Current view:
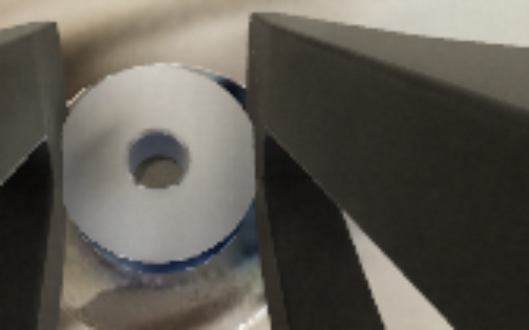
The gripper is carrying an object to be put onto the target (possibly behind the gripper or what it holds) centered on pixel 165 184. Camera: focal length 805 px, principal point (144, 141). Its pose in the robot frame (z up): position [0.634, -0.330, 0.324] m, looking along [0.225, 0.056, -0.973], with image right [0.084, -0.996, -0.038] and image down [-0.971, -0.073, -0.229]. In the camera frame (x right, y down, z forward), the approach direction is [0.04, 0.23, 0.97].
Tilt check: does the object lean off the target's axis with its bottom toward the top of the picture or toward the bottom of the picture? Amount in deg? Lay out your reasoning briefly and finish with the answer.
Bottom at (158, 181)
10 mm back along its center line: (156, 156)
If it were straight, that would be at (156, 163)
The difference has a component of 6.7 px toward the top of the picture
At about 9.7 px/mm, that's 6.7 / 9.7 = 0.7 mm
Its top leans asin(0.7 / 10) = 4° that way, so its bottom points toward the bottom of the picture
Answer: 4° down
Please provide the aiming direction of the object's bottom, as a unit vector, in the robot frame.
[-0.07, -0.01, -1.00]
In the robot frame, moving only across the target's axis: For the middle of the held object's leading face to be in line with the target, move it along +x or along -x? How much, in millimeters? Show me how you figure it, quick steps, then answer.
Move right ≈ 0.7 mm, along [0.08, -1.00, 0.00]
Move toward the bottom of the picture ≈ 0.2 mm, along [-1.00, -0.08, 0.00]
x: 0.7 × 0.08 + 0.2 × -1.0 = -0.1 mm
Answer: 0.1 mm -x
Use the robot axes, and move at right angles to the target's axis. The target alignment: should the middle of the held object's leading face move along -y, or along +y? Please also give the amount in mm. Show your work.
Move right ≈ 0.7 mm, along [0.08, -1.00, 0.00]
Move toward the bottom of the picture ≈ 0.2 mm, along [-1.00, -0.08, 0.00]
y: 0.7 × -1.0 + 0.2 × -0.08 = -0.7 mm
Answer: 0.7 mm -y
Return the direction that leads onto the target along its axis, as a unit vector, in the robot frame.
[0.00, 0.00, -1.00]
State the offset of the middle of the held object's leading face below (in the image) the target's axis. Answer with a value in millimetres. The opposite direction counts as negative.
-0.2
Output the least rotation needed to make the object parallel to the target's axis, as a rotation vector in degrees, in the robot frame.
[0, -4, 0]
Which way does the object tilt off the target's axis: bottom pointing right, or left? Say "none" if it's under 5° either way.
none
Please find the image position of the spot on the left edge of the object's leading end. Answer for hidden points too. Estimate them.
(66, 181)
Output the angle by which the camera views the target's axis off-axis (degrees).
10
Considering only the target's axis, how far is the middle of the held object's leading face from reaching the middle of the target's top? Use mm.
Can't tell exactly from nearly end-on: about 0 to 11 mm. A look from the side would settle it.
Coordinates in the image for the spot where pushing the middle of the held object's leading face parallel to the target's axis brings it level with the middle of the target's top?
(159, 183)
